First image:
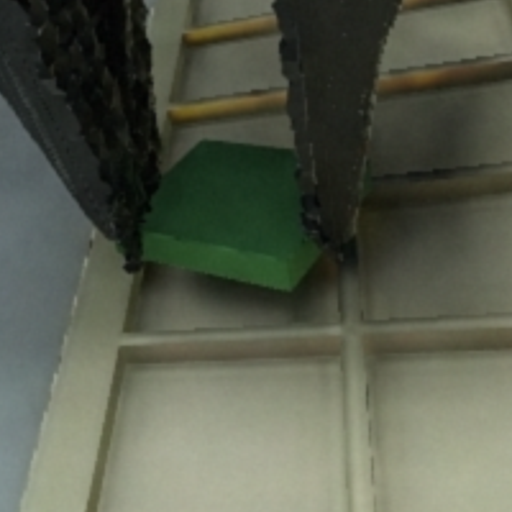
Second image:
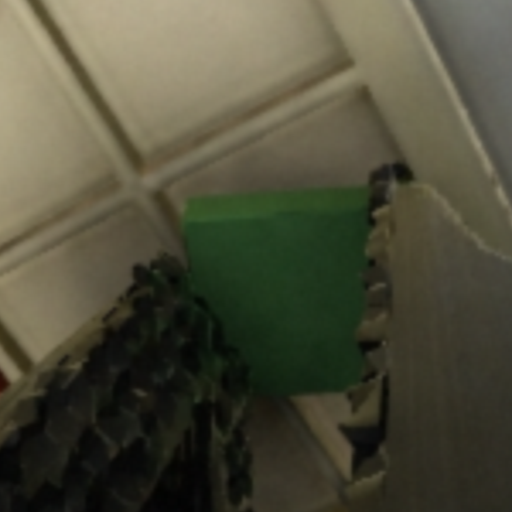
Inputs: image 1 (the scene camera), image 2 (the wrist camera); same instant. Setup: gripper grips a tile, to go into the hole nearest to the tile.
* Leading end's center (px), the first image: [243, 221]
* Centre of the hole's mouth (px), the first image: [231, 259]
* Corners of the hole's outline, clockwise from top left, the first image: [145, 208], [334, 190], [342, 323], [121, 333]
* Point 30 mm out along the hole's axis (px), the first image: [190, 72]
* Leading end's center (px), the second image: [313, 285]
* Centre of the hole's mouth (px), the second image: [313, 237]
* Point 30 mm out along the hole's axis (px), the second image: [312, 401]
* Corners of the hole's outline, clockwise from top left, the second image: [149, 193], [366, 83], [469, 280], [268, 368]
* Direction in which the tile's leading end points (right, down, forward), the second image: [0.00, -0.56, 0.83]
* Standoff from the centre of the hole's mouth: 3.6 mm
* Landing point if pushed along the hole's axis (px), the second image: [313, 269]
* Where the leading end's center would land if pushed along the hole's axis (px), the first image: [247, 241]
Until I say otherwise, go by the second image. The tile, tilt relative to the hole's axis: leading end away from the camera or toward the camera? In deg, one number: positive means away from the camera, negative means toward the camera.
-5.4
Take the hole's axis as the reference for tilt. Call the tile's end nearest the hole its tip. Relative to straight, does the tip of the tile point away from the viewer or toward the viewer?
toward
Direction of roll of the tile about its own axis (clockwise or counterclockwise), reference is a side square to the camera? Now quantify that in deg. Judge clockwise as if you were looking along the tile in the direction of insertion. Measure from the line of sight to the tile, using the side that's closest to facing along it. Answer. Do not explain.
Counterclockwise, 3.6°
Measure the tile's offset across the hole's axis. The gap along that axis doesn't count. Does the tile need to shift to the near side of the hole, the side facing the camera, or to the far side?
near
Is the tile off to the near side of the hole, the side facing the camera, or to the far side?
far
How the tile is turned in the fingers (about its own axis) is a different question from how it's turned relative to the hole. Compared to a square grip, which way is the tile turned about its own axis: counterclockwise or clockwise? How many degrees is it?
Clockwise, 17.8°
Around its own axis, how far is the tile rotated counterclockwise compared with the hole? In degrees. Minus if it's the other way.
-23.9
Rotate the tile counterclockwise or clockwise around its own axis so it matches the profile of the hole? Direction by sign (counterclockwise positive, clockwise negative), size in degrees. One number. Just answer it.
+23.9
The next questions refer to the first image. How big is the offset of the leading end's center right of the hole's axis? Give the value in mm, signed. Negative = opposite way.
+2.6
